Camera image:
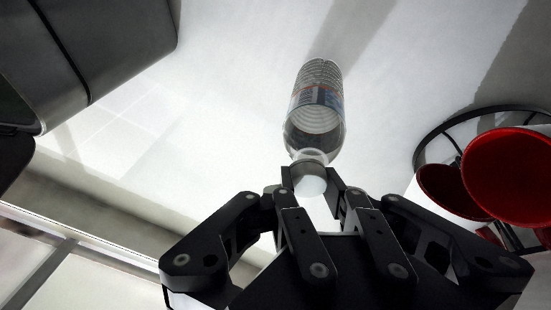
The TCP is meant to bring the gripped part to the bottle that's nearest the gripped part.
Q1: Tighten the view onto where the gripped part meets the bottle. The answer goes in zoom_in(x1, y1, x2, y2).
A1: zoom_in(230, 80, 360, 210)
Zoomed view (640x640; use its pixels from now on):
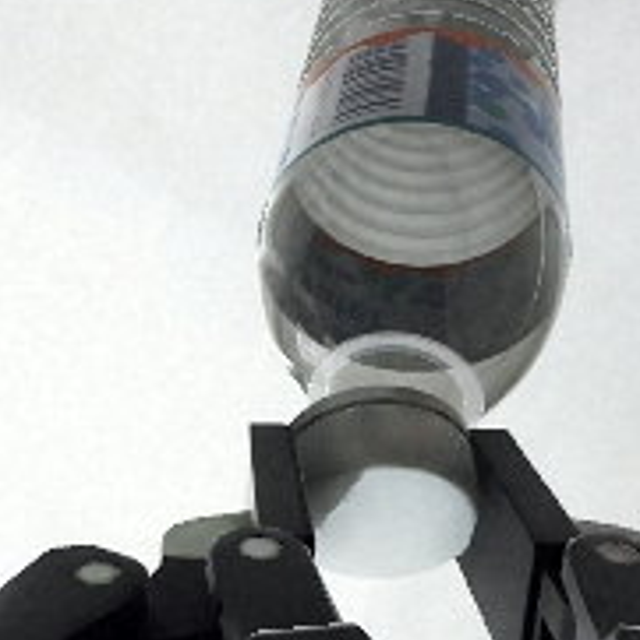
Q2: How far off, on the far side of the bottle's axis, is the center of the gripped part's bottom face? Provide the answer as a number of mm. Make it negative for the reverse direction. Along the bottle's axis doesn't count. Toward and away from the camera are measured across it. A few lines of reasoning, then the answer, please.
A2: Leading end at (374, 453), bottle at (394, 403)
Gap along the axis ≈ 27.1 mm
Pushed straight on, it lands at (388, 341)
Its miss has a component of 60.8 px closer to the camera
Scale that way ≈ 4.06 px/mm
Offset = 60.8 / 4.06 = 15.0 mm
Answer: -15.0
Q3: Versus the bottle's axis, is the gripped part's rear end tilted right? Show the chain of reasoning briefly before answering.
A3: Leading end at (374, 453)
10 mm back along its center line: (379, 502)
If it were straight, that would be at (368, 501)
The difference has a component of 11.6 px right
At about 6.7 px/mm, that's 11.6 / 6.7 = 1.7 mm
Its rear end leans asin(1.7 / 10) = 10° that way, so its leading end points left
Answer: yes
